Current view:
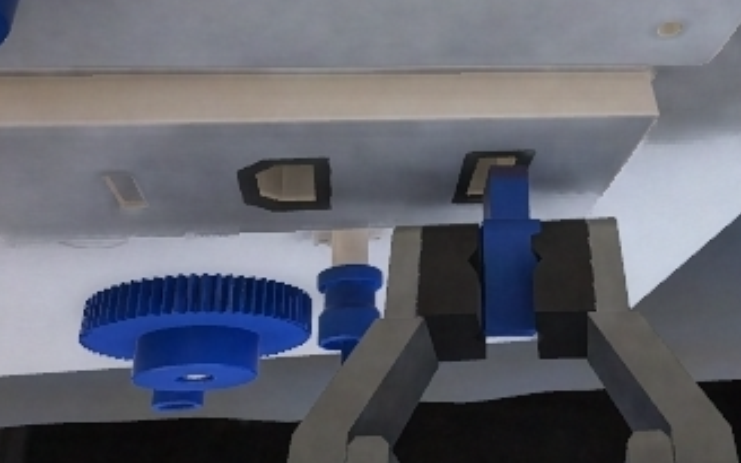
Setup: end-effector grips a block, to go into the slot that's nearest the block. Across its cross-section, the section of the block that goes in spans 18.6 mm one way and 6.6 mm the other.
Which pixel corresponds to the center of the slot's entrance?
[490, 179]
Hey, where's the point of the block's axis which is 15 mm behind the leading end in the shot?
[506, 265]
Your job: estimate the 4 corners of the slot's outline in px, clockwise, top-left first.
[478, 157], [520, 156], [501, 198], [464, 199]
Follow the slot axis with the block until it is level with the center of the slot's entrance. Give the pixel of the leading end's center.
[502, 173]
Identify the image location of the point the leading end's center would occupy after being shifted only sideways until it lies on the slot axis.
[491, 187]
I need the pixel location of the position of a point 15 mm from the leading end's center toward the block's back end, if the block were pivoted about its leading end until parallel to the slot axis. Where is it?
[513, 263]
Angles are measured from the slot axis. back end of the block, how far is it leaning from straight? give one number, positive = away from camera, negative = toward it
+5°
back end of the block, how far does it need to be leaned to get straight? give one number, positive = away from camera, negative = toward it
-5°
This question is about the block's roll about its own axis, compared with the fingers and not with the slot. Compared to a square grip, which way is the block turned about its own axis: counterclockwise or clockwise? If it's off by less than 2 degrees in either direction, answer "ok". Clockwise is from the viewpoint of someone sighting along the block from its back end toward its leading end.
clockwise
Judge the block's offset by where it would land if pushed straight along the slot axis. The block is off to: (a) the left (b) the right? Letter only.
b
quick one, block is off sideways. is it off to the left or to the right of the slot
to the right
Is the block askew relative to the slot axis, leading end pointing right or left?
right
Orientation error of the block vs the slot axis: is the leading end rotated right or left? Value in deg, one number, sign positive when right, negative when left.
4
